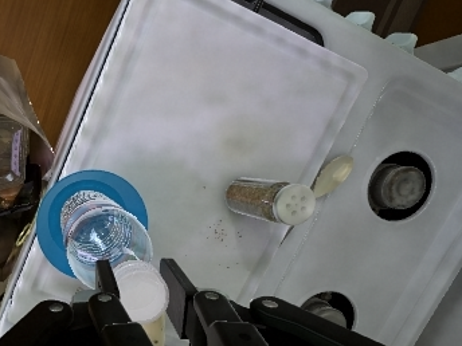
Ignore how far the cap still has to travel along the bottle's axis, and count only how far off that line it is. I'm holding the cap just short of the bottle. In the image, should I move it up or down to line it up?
down

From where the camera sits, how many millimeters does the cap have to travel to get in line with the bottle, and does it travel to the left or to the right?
3.0 mm, to the right

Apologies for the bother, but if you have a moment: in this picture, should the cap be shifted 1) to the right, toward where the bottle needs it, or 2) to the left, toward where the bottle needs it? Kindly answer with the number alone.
1

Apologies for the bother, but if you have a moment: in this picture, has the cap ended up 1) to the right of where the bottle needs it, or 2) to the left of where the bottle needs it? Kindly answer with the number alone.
2
